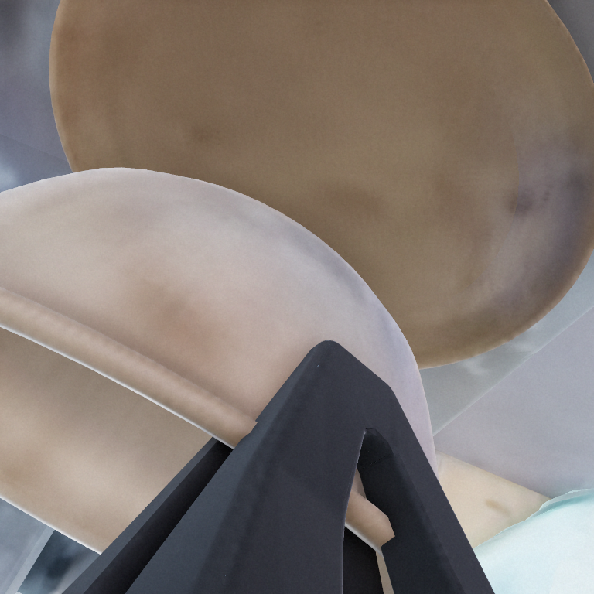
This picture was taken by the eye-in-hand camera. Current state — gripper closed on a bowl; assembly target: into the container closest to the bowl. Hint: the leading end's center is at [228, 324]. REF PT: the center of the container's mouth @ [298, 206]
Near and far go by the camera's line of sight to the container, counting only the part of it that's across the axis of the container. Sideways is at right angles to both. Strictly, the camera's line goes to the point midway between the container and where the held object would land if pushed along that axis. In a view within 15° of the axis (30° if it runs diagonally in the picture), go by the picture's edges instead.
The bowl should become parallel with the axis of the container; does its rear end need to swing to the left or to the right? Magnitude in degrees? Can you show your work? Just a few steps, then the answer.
Leading end at [228, 324]
50 mm back along its center line: [128, 488]
If it were straight, that would be at [139, 492]
The difference has a component of 11.5 px to the left
At about 4.48 px/mm, that's 11.5 / 4.48 = 2.6 mm
Its rear end leans asin(2.6 / 50) = 3° that way, so its leading end points to the right
=> Right, 3°

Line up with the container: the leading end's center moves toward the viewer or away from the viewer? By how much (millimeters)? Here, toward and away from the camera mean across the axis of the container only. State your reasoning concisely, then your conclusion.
Leading end at [228, 324], container at [298, 206]
Gap along the axis ≈ 19.1 mm
Pushed straight in, it lands at [253, 276]
Its miss has a component of 82.5 px away from the viewer
Scale that way ≈ 2.39 px/mm
Offset = 82.5 / 2.39 = 34.5 mm
=> Toward, 34.5 mm
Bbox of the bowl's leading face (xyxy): [70, 169, 404, 425]
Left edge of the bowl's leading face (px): [70, 234]
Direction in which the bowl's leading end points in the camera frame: [0.37, -0.71, 0.61]
